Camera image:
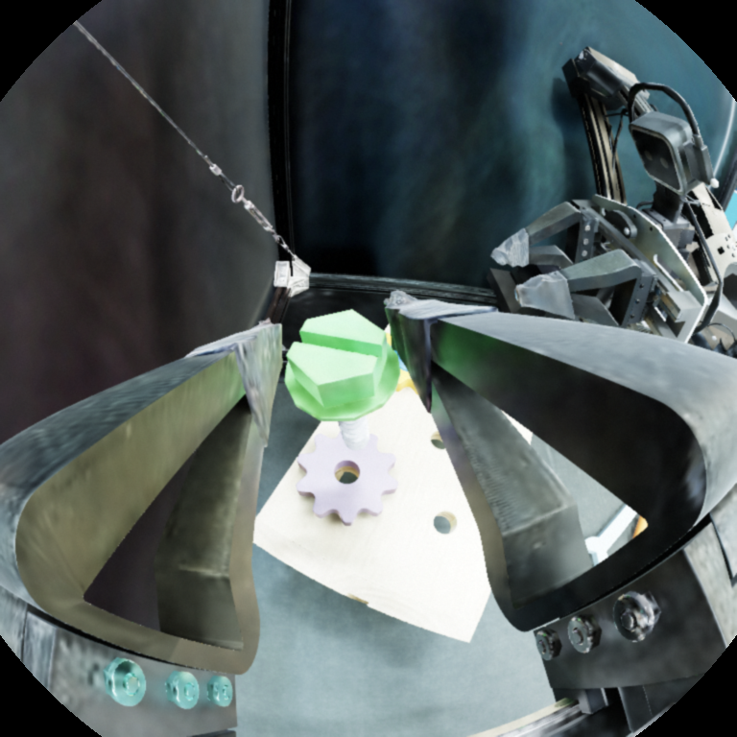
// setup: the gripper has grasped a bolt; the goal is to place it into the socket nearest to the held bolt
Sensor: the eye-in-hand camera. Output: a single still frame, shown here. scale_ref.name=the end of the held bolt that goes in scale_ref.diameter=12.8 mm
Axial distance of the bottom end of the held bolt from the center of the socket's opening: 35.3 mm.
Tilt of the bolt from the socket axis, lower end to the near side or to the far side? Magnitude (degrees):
Far side, 3°
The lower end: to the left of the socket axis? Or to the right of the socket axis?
Right
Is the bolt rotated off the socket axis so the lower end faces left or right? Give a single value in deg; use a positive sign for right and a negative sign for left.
7
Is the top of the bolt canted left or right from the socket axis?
Left
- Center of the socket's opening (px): [346, 471]
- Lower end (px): [356, 438]
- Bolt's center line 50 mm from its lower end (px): [340, 366]
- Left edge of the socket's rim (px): [333, 471]
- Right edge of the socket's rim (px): [359, 472]
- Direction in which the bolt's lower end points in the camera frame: [0.06, 0.60, 0.80]
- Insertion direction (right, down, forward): [-0.06, 0.64, 0.76]
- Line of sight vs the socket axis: 21°
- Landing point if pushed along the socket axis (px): [354, 469]
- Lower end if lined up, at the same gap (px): [347, 441]
